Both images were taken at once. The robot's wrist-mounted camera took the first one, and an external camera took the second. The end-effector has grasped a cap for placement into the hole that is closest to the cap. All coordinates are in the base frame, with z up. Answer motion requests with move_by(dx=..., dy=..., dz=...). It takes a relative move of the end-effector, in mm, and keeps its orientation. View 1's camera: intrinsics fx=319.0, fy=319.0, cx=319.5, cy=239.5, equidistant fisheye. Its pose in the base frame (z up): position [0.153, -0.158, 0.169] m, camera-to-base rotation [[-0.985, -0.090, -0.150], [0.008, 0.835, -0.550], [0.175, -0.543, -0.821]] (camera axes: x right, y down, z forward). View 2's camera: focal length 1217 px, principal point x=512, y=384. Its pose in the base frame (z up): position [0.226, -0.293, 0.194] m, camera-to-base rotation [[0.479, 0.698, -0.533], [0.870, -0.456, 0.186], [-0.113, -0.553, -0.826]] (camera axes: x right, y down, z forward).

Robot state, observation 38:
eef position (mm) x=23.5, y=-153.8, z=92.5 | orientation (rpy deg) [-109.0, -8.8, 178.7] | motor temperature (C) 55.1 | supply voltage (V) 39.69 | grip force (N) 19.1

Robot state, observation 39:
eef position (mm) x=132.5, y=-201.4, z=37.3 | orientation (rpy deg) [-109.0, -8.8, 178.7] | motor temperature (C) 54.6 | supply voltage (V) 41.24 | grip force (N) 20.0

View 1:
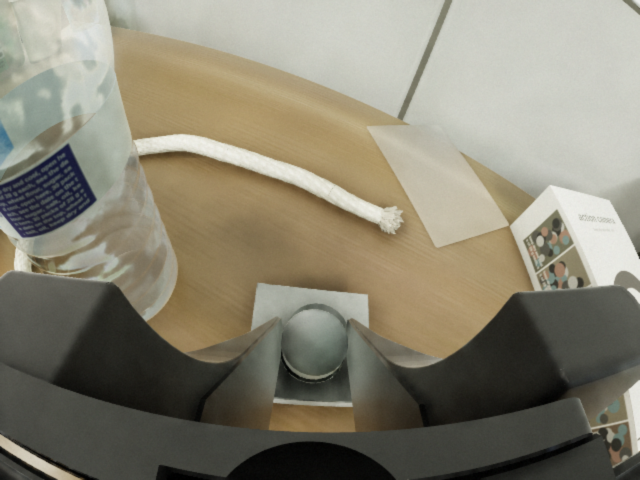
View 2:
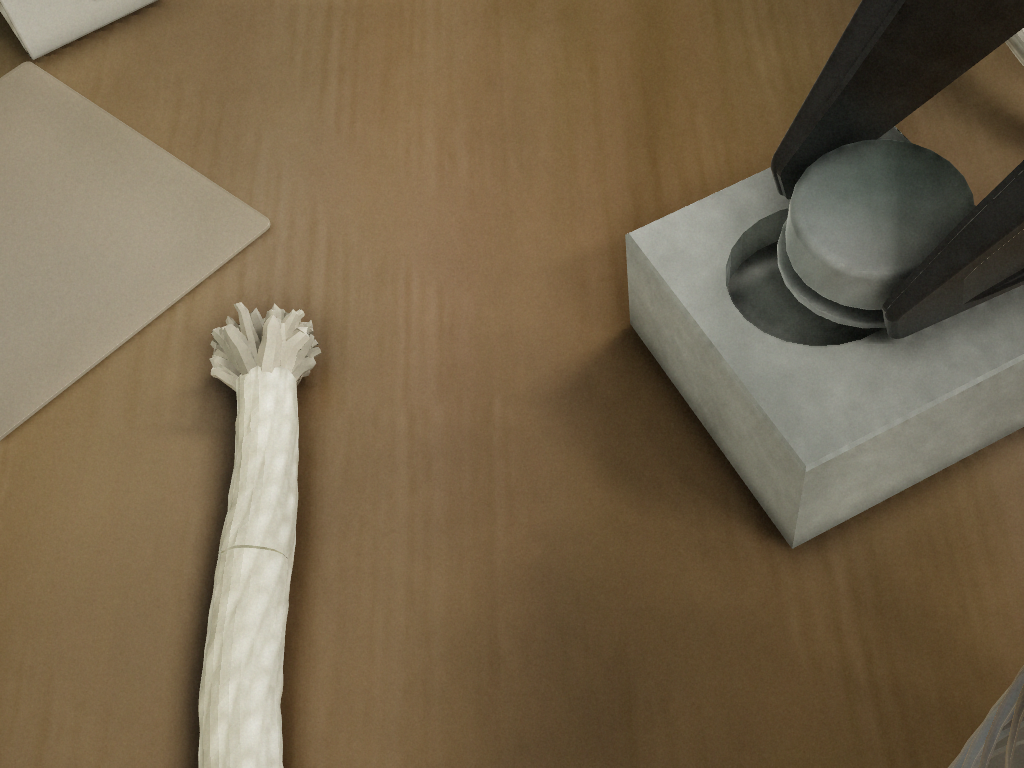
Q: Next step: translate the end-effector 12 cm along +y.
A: move_by(dx=0.0, dy=120.0, dz=0.0)
